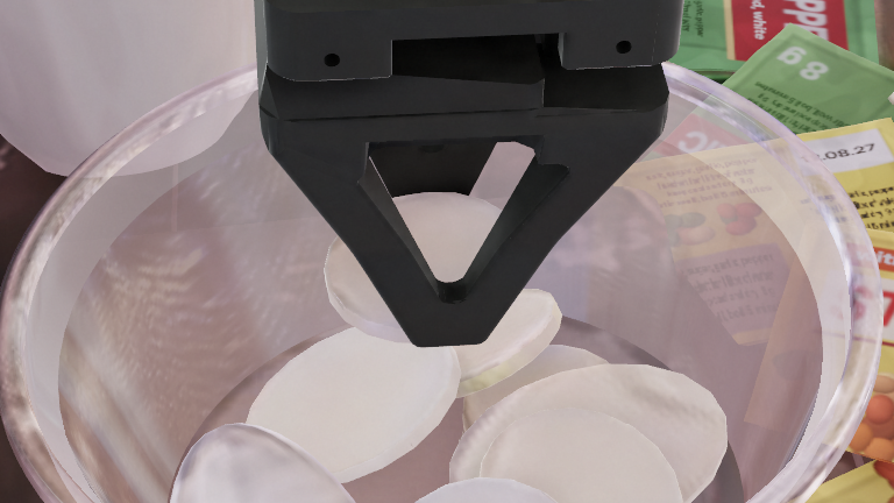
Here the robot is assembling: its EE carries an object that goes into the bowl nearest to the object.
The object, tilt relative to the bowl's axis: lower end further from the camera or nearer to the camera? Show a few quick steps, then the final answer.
Lower end at (427, 274)
10 mm back along its center line: (424, 239)
If it were straight, that would be at (423, 237)
The difference has a component of 1.8 px nearer to the camera
At about 3.29 px/mm, that's 1.8 / 3.29 = 0.5 mm
Its rear end leans asin(0.5 / 10) = 3° that way, so its lower end points further from the camera
Final answer: Further
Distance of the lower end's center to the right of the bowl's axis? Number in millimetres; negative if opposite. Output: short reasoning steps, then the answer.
Lower end at (427, 274), bowl at (434, 280)
Gap along the axis ≈ 2.4 mm
Pushed straight in, it lands at (428, 283)
Its miss has a component of 7.1 px to the left
Scale that way ≈ 4.93 px/mm
Offset = 7.1 / 4.93 = 1.4 mm
Final answer: -1.4
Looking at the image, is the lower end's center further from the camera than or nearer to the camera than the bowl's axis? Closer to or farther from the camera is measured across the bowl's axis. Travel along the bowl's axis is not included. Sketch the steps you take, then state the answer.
Lower end at (427, 274), bowl at (434, 280)
Gap along the axis ≈ 2.4 mm
Pushed straight in, it lands at (428, 283)
Its miss has a component of 2.6 px nearer to the camera
Scale that way ≈ 3.3 px/mm
Offset = 2.6 / 3.3 = 0.8 mm
Final answer: Nearer
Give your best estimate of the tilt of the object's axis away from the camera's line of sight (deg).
45 degrees
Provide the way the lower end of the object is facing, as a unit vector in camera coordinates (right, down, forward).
[0.05, 0.71, 0.70]
